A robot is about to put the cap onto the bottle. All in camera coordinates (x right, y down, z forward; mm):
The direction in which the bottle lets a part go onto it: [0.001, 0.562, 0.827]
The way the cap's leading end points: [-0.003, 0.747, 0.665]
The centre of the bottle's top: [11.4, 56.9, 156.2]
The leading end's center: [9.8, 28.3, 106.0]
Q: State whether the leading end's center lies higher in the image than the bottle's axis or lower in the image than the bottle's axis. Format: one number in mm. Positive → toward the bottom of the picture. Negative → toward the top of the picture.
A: 4.6
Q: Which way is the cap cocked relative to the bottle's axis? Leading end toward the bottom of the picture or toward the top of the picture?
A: down
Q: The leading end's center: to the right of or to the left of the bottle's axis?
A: left
